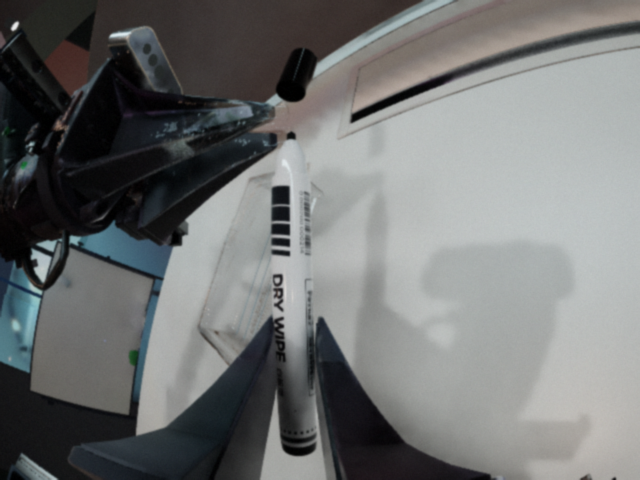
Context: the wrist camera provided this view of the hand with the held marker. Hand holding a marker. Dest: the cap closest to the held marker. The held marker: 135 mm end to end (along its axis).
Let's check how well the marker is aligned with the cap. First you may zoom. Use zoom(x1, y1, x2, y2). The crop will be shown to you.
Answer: zoom(230, 60, 380, 210)
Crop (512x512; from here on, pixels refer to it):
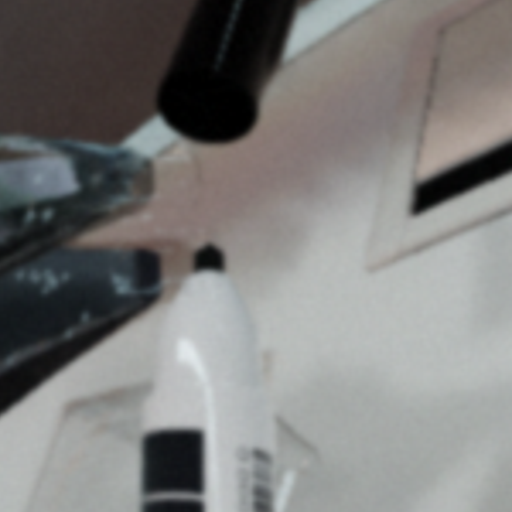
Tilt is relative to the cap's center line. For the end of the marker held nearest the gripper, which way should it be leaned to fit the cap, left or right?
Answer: left
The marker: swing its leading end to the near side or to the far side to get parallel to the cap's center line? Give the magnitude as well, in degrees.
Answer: Far side, 7 degrees
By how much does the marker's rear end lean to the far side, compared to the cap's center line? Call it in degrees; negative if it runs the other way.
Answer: 7
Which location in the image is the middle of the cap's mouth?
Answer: (206, 107)
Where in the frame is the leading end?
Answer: (209, 242)
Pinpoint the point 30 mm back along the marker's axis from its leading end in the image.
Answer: (208, 462)
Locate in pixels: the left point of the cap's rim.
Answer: (161, 95)
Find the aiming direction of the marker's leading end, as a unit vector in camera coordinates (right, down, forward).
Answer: [-0.03, -0.99, 0.16]
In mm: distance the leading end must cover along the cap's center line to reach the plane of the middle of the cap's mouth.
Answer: 25.8 mm
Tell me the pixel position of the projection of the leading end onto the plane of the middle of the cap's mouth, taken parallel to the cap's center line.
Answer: (248, 114)
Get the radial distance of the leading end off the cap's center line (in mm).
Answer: 6.1 mm
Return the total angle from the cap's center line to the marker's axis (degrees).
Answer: 15 degrees
